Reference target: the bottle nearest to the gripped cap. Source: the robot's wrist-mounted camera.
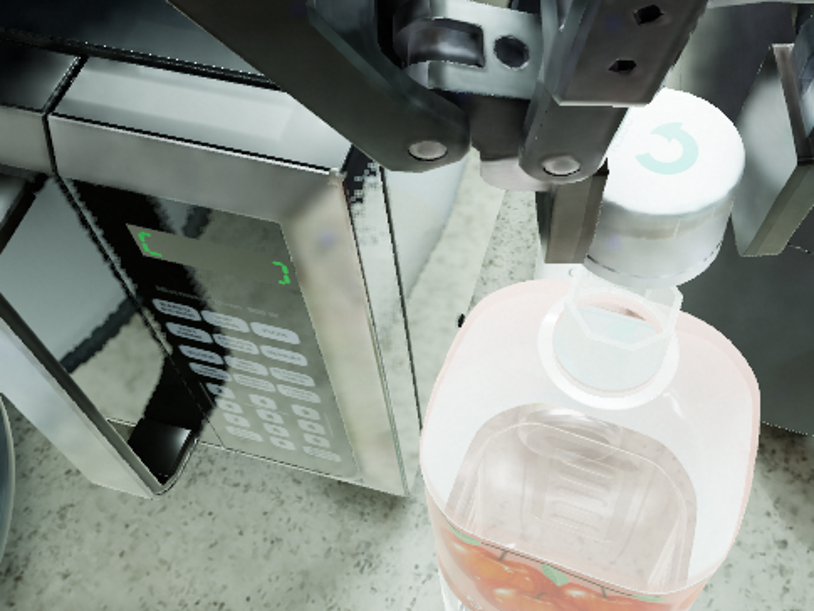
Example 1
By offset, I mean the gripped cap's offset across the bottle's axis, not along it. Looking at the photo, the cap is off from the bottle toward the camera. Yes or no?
No
